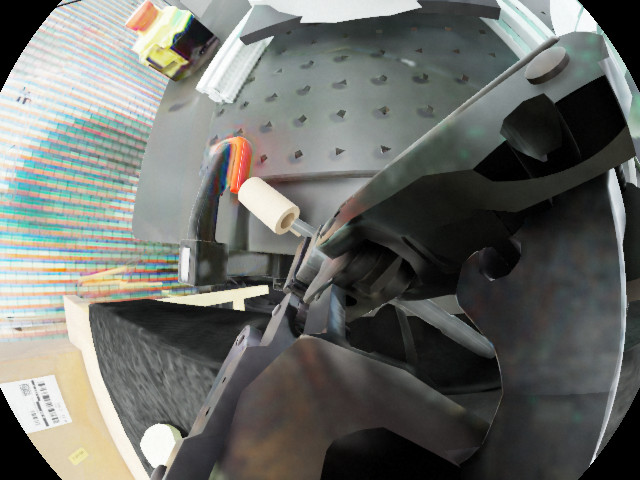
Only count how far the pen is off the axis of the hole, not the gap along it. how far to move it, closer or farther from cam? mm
farther, 3.7 mm

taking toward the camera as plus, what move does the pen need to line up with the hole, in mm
-3.7 mm

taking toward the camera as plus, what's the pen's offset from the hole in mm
+3.7 mm

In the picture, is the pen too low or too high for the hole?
It's too high in the picture.

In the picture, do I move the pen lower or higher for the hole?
Move it lower in the picture.

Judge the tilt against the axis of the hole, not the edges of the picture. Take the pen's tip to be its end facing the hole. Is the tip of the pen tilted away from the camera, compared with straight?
No

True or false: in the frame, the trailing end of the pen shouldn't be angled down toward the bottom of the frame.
False

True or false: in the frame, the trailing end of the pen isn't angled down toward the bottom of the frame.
True
